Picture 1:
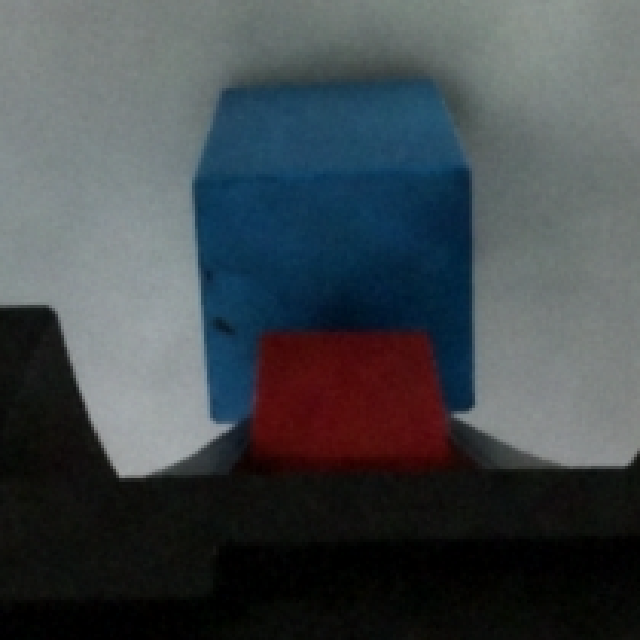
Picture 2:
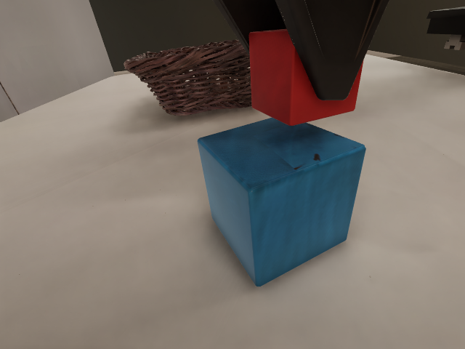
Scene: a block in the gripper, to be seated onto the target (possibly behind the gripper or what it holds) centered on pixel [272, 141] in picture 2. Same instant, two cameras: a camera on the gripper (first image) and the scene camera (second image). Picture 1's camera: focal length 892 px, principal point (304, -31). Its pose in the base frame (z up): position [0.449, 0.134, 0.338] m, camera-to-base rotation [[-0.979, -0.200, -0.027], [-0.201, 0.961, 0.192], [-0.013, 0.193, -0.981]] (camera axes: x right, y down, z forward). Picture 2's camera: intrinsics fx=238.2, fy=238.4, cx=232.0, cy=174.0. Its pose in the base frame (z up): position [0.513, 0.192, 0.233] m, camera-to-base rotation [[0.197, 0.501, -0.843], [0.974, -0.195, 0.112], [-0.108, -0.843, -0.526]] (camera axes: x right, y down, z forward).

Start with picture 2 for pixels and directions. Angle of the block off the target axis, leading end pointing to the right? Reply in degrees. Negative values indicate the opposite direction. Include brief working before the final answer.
Leading end at (299, 109)
10 mm back along its center line: (301, 83)
If it were straight, that would be at (300, 84)
The difference has a component of 0.8 px to the right
At about 2.69 px/mm, that's 0.8 / 2.69 = 0.3 mm
Its back end leans asin(0.3 / 10) = 2° that way, so its leading end points to the left
Final answer: -2
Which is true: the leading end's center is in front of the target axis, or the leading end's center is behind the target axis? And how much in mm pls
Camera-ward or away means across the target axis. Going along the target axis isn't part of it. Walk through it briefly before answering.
Picture 2: leading end at (299, 109), target at (272, 141)
Picture 1: leading end at (344, 405), target at (336, 300)
Let g be the gap along the axis, d the offset away from picture 2's camera, and s the offset to the right in picture 2
s ≈ 10.9 mm
In picture 2 it looks 12.2 mm out along the axis: 0.91 g + 0.42 d - 0.03 s = 12.2
In picture 1 it looks 0.6 mm across the axis (right is positive): 0.8 d - 0.59 s = 0.6
Solving: g = 9.7 mm, d = 8.8 mm
Final answer: behind, 8.8 mm
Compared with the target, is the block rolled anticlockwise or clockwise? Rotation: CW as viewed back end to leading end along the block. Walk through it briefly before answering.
Across its leading end, its midline runs from (268, 116) to (328, 103)
Matched to the target, that would run from (269, 116) to (327, 103)
So it's rolled about 2° clockwise
Final answer: clockwise
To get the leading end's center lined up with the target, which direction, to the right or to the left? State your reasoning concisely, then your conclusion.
Leading end at (299, 109), target at (272, 141)
Gap along the axis ≈ 9.7 mm
Pushed straight on, it lands at (298, 131)
Its miss has a component of 26.7 px to the right
Scale that way ≈ 2.44 px/mm
Offset = 26.7 / 2.44 = 10.9 mm
Final answer: left
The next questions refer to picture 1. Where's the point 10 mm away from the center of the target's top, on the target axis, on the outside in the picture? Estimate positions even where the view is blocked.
(338, 333)
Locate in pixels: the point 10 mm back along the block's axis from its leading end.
(346, 449)
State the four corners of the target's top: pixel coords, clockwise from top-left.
(188, 178), (473, 165), (477, 416), (209, 427)
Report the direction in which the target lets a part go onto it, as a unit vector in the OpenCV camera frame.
[0.01, -0.19, 0.98]
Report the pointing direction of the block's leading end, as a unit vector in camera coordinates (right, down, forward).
[0.01, -0.23, 0.97]
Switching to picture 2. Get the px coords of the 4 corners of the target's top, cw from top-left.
(195, 137), (284, 112), (368, 144), (249, 191)
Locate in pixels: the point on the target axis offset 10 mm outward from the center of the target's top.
(271, 117)
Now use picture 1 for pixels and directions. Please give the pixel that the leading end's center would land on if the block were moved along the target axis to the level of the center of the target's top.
(342, 370)
